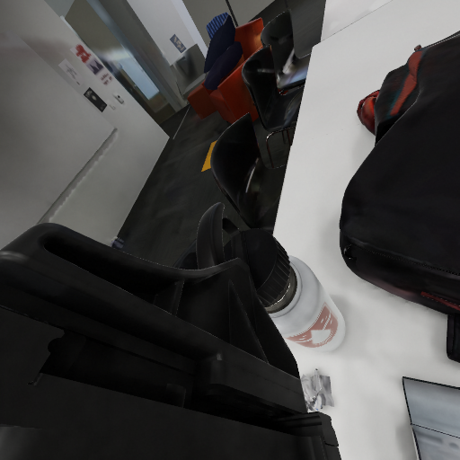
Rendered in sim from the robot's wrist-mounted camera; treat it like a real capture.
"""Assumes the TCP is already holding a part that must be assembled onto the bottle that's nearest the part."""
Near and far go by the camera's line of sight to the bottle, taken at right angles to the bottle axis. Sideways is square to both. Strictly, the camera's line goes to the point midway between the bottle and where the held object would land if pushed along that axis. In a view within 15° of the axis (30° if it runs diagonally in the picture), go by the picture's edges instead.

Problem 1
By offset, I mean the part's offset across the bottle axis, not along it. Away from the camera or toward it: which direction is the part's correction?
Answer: Away from the camera.
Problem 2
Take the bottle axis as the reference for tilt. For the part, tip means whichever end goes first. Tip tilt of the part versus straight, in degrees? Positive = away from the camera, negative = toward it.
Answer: -9°
